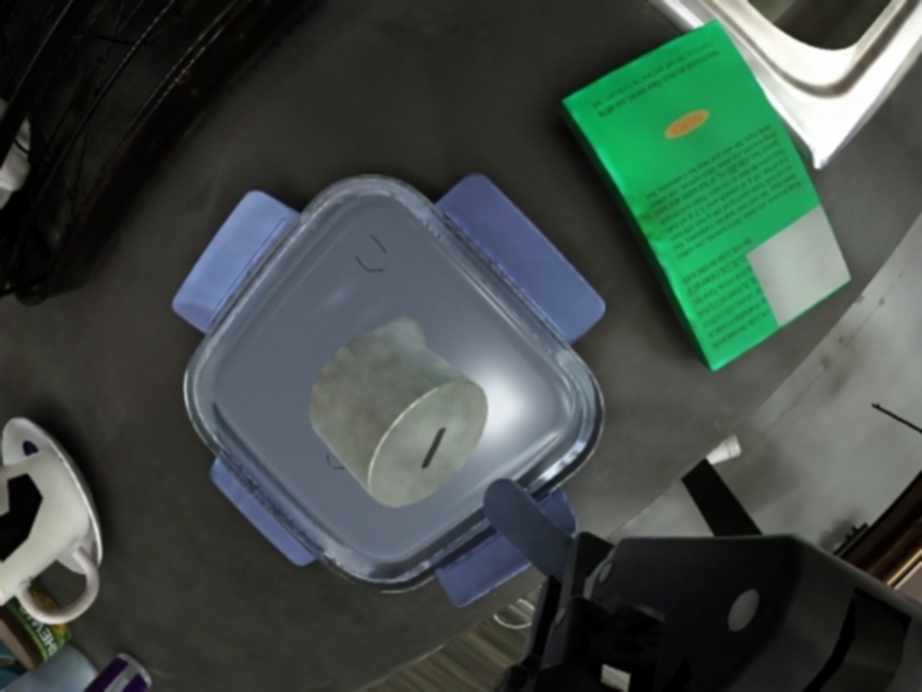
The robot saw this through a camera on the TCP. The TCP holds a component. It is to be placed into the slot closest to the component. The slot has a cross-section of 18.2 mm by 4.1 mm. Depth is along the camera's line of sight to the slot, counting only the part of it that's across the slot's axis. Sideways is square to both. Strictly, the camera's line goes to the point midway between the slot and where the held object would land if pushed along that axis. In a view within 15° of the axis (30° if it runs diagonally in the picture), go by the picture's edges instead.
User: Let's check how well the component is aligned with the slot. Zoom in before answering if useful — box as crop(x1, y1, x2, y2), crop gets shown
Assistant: crop(380, 410, 600, 630)
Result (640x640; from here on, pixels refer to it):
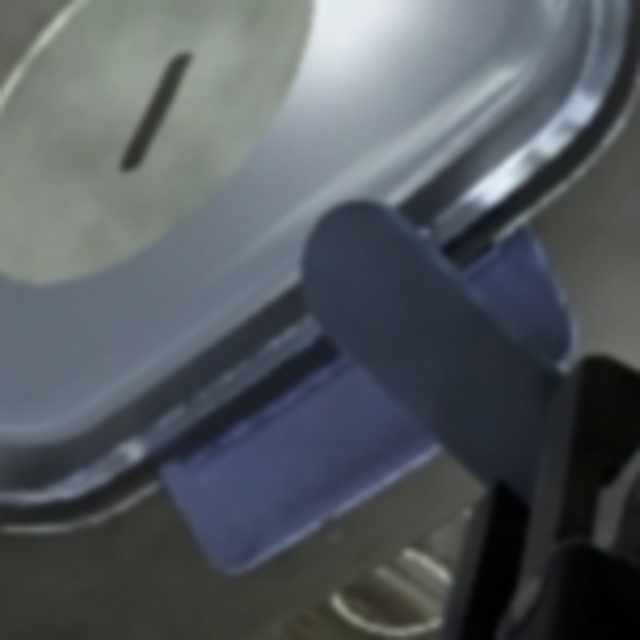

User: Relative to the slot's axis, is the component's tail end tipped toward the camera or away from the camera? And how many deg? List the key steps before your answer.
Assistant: If it were straight, the component would be seen about 68° from end-on
It's seen about 63° from end-on
Its tail end leans 68 - 63 = 5° toward the camera, so its leading end points away from the camera
=> Toward, 5°

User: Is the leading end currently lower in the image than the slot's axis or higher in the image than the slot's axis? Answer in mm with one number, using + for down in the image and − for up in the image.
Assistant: -2.1

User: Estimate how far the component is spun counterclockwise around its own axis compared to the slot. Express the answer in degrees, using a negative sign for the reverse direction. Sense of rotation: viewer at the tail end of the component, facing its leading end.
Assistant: -1

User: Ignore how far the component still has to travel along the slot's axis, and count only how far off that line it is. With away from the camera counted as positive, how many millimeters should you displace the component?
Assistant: -2.5 mm

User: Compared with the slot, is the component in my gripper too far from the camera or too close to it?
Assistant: It's too far from the camera.

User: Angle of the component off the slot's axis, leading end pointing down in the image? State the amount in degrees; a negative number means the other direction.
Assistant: -3

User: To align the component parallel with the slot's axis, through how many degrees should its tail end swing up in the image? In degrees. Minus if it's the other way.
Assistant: 3

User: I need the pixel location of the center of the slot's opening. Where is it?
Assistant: (155, 113)

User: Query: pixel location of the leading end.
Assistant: (316, 229)

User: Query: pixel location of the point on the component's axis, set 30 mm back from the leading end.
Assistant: (495, 397)

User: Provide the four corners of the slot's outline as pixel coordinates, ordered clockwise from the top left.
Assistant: (173, 53), (195, 52), (138, 169), (116, 172)

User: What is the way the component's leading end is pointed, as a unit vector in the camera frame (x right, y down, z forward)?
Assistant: [-0.61, -0.45, 0.65]

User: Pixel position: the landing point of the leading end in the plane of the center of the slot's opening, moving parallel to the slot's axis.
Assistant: (174, 107)
